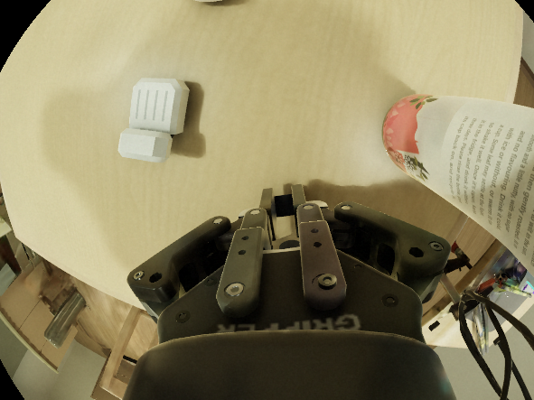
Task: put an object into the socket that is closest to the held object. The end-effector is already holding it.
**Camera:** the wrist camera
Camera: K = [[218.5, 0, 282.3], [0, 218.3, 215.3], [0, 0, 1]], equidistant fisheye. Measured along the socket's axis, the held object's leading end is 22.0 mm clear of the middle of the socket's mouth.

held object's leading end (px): (286, 215)
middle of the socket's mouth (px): (290, 246)
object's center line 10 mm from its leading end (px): (284, 201)
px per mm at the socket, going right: 1.4
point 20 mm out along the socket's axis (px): (287, 223)
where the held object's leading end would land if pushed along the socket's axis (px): (290, 240)
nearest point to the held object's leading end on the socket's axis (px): (286, 220)

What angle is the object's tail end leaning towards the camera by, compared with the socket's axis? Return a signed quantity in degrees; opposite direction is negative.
-24.7

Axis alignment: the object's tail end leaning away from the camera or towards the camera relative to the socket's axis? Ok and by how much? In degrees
24.7° away

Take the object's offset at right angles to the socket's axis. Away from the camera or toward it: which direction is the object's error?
Away from the camera.

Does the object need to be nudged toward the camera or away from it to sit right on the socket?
Toward it
